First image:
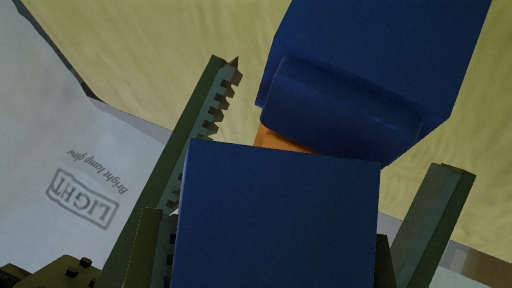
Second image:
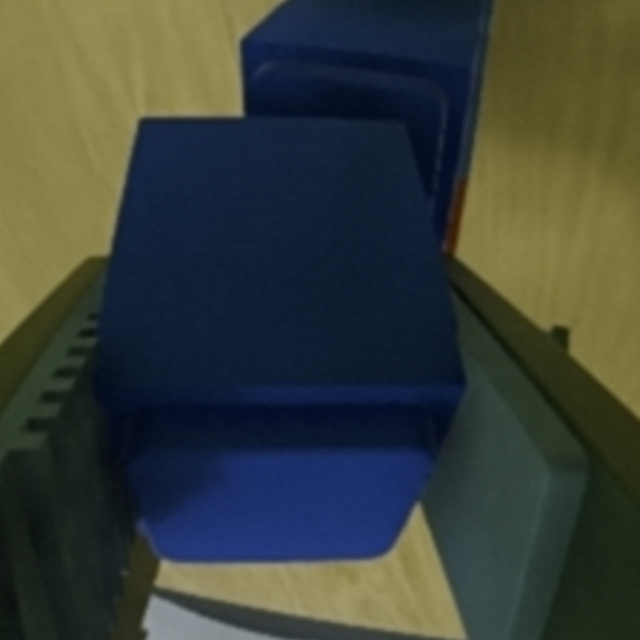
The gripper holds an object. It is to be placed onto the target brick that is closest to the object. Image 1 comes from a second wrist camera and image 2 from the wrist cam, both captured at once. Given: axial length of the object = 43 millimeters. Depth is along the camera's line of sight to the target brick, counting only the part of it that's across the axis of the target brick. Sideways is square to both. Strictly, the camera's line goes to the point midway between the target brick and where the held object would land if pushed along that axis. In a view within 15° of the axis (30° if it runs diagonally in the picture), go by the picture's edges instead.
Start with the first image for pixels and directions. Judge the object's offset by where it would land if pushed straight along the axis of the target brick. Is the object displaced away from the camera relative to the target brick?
Yes
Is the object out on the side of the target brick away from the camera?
Yes
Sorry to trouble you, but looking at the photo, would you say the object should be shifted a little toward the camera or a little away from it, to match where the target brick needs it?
toward
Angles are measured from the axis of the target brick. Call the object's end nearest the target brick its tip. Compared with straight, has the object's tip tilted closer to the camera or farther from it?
Closer to the camera.
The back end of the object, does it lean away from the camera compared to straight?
Yes
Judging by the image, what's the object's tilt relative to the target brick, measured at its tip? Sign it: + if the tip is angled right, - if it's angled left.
-18.5°
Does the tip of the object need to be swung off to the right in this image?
Yes.
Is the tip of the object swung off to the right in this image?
No.
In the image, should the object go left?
No
